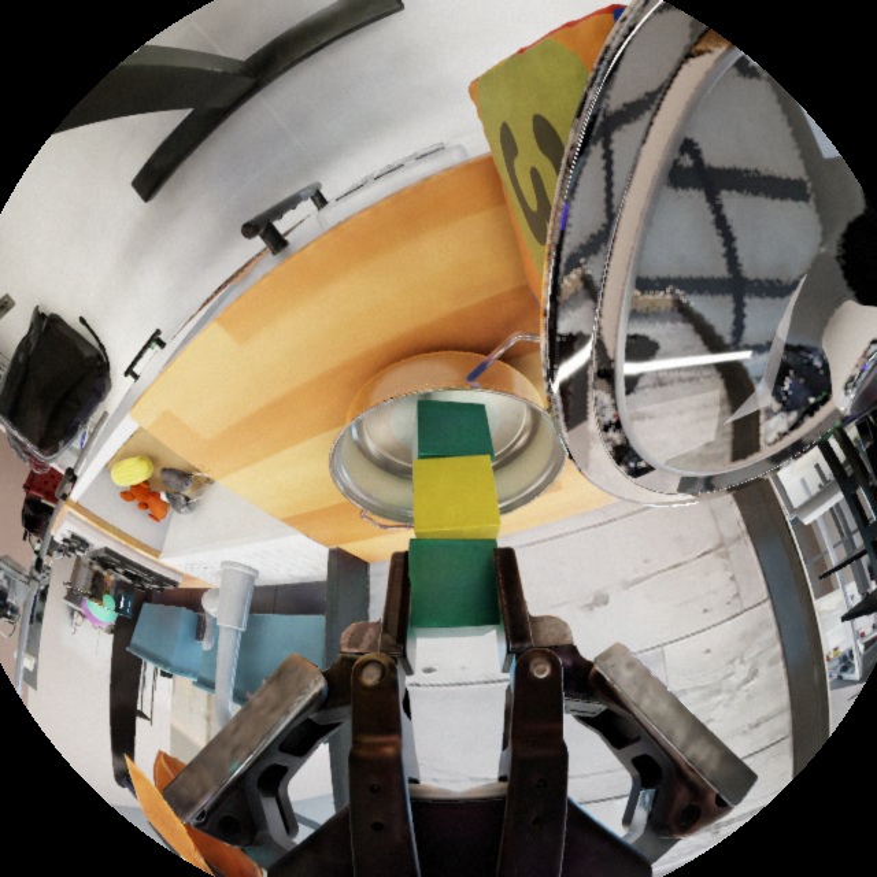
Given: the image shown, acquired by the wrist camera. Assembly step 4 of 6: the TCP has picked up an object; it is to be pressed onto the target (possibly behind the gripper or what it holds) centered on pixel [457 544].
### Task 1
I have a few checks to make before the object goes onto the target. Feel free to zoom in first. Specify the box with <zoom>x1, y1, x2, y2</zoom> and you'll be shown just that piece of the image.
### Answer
<zoom>340, 460, 560, 680</zoom>
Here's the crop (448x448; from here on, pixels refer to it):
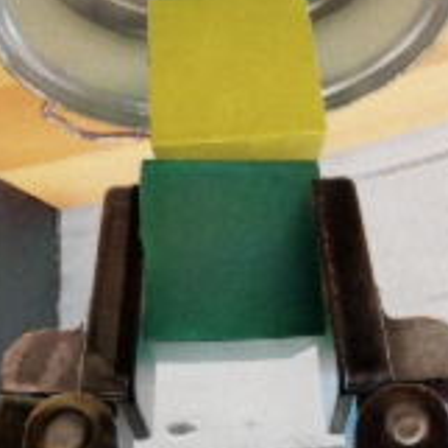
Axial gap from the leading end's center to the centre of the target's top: 3.1 mm
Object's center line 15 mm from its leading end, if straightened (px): (223, 272)
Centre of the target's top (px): (239, 172)
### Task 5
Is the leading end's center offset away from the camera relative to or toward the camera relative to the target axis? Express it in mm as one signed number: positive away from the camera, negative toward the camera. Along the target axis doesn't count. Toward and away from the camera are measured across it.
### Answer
+0.4
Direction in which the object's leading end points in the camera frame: [-0.04, -0.76, 0.64]
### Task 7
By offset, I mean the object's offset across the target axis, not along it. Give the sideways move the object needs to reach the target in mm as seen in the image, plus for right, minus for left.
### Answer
+3.9 mm
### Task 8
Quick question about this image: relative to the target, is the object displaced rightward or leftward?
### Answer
It's displaced leftward.
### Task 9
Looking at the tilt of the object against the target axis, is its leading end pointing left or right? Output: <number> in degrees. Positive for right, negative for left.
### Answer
0
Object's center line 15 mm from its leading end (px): (223, 272)
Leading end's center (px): (218, 191)
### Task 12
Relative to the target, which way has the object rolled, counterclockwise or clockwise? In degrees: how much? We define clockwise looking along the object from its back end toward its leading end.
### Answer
10° clockwise
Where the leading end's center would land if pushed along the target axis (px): (217, 174)
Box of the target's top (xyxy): [148, 132, 329, 203]
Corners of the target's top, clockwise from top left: (148, 144), (329, 132), (312, 192), (164, 203)
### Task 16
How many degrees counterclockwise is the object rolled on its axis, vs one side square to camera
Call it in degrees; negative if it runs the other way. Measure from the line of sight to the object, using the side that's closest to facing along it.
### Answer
-10
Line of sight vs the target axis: 69°
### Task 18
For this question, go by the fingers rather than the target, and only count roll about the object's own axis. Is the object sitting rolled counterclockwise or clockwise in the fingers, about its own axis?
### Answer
Clockwise
